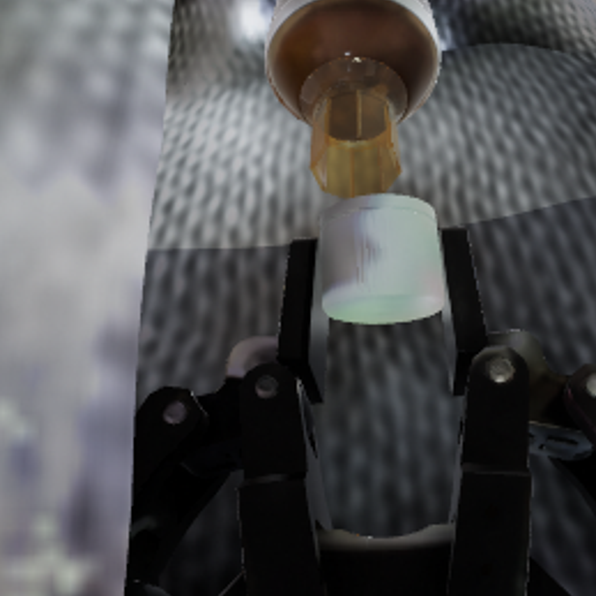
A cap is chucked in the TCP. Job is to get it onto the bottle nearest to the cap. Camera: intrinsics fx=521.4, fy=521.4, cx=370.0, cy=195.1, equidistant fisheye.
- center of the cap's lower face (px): (377, 219)
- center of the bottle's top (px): (355, 169)
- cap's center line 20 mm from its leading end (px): (380, 294)
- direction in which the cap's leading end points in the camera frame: [-0.03, -0.90, 0.43]
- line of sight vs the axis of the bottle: 44°
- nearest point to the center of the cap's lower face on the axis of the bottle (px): (356, 215)
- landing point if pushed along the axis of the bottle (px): (375, 173)
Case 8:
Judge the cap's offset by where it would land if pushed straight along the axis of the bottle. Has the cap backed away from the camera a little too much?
Yes
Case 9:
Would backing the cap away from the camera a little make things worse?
Yes
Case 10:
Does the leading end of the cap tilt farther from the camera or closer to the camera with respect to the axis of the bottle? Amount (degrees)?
closer, 18°
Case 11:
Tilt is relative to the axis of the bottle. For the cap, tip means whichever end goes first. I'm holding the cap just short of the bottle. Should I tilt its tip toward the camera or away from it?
Away from the camera.
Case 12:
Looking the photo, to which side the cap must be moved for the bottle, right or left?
Left
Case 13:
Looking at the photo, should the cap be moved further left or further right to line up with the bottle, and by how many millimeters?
Further left, 5 mm
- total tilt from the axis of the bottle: 18°
